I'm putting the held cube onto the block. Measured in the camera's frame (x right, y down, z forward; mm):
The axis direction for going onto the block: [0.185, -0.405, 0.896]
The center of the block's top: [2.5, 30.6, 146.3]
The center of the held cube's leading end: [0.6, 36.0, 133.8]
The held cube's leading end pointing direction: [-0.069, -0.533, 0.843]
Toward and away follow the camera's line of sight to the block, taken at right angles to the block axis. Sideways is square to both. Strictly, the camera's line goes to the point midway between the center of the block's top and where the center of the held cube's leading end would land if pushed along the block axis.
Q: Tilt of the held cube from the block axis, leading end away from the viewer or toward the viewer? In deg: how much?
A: 5° toward

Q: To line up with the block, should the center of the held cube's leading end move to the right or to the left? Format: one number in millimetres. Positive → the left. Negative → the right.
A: 0.7

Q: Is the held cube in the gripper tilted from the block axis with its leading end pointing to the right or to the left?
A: Left

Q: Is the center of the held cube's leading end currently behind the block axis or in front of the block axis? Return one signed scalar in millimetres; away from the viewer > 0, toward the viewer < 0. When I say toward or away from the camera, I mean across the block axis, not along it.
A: -0.4
